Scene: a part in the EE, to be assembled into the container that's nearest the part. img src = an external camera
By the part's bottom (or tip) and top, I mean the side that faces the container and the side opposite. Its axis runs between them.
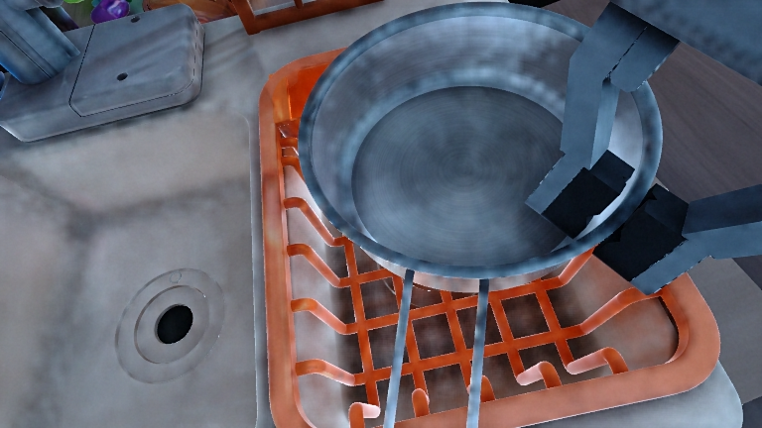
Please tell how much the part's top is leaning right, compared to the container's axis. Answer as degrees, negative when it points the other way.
-1

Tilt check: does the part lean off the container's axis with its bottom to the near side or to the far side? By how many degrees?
far side, 1 degree

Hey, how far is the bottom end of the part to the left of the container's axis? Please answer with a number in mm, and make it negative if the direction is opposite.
-11.4

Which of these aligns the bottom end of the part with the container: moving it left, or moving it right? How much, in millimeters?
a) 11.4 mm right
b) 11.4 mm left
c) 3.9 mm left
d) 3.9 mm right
b
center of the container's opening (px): (430, 176)
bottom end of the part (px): (463, 170)
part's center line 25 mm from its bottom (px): (465, 121)
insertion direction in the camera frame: [0.14, 0.49, 0.86]
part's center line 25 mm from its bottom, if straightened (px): (466, 120)
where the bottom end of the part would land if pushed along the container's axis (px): (463, 175)
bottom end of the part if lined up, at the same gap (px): (430, 171)
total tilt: 1 degree
